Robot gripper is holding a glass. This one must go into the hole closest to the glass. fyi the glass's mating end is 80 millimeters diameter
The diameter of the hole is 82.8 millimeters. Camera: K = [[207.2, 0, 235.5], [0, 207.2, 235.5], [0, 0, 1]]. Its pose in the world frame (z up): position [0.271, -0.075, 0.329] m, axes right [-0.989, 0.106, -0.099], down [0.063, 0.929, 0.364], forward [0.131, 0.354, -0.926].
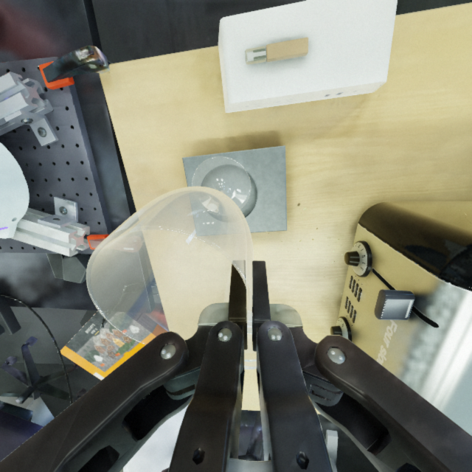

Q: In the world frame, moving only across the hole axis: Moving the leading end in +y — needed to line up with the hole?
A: yes
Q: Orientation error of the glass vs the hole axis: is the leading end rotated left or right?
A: left
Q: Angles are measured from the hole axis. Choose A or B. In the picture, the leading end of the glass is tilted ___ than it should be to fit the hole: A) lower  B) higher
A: B
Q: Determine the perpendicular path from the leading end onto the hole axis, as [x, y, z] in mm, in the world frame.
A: [-6.1, 13.1, 0.0]
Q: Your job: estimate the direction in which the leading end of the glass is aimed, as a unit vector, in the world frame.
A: [0.03, -0.12, -0.99]
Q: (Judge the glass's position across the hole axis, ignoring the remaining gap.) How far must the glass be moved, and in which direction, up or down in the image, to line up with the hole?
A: 12.4 mm down
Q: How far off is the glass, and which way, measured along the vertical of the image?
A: 12.4 mm toward the top
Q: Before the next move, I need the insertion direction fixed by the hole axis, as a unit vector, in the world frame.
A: [0.00, 0.00, -1.00]
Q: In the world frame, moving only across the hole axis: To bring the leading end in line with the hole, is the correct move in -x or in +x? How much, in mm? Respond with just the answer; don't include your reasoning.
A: -x, 6.1 mm
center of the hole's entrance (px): [228, 194]
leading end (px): [221, 187]
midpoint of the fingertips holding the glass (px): [249, 273]
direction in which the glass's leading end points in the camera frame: [0.06, -0.47, 0.88]
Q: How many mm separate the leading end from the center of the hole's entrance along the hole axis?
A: Can't tell exactly from nearly end-on: about 0 to 22 mm. A look from the side would help.
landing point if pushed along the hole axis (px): [223, 186]
